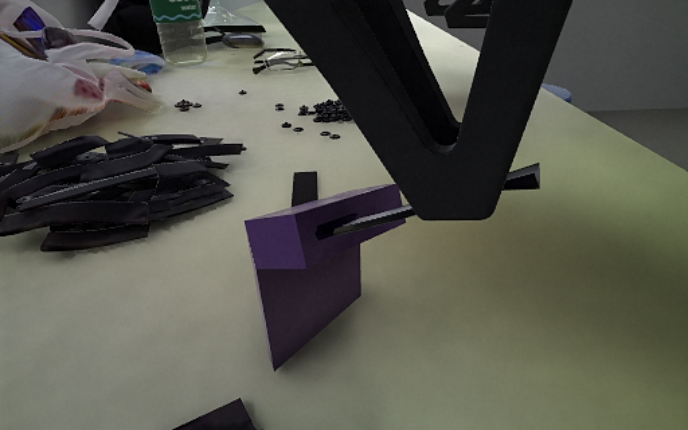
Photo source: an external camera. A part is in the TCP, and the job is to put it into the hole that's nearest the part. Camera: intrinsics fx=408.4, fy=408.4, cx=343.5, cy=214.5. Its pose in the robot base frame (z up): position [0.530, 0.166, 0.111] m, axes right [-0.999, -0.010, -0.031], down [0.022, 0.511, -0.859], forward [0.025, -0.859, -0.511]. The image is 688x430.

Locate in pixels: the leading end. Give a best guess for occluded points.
(346, 227)
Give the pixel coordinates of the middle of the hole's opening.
(338, 225)
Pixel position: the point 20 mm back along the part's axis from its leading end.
(413, 207)
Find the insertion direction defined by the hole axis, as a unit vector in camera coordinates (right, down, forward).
[-0.75, 0.09, 0.66]
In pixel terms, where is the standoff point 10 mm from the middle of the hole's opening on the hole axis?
(368, 223)
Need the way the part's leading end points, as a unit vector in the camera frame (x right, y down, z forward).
[-0.78, 0.24, 0.58]
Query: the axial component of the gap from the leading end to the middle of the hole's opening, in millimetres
3.0
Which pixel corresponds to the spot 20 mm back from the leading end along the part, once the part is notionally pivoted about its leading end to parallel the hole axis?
(412, 221)
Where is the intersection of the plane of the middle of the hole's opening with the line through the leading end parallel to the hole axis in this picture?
(338, 227)
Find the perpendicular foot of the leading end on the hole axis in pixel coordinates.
(346, 225)
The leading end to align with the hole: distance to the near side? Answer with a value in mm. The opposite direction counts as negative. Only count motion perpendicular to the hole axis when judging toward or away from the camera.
-0.3
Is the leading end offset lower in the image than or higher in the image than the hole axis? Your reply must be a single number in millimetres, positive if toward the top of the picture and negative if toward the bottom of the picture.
-0.5
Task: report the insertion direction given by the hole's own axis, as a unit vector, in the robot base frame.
[0.76, -0.51, -0.39]
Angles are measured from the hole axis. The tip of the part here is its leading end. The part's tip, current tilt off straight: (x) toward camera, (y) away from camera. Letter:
x
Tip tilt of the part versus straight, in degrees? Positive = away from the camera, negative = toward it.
-5°
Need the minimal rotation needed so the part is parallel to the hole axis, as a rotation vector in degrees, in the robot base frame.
[-6, -3, -8]
